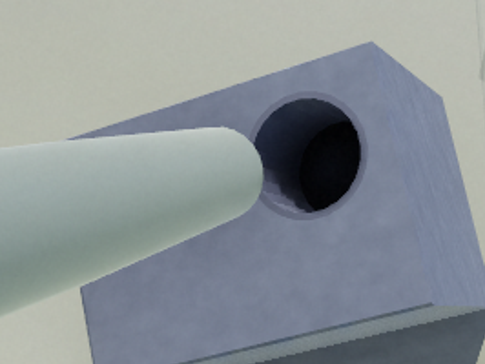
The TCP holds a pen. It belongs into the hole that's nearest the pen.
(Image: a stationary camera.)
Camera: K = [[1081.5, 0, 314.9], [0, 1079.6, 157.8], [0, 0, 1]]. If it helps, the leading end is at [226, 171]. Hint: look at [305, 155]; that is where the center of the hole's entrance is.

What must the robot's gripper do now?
Tilt the pen's back end 11° up in the image and 5° farther from the camera, pivoting on its leading end. Shift the pen 4.9 mm up in the image and 3.0 mm farther from the camera. Then push it straight in.
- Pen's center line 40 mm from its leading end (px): [13, 225]
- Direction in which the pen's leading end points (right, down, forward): [0.31, -0.09, 0.95]
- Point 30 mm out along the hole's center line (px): [207, 117]
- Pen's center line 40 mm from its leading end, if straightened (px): [1, 106]
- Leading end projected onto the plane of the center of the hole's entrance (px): [313, 196]
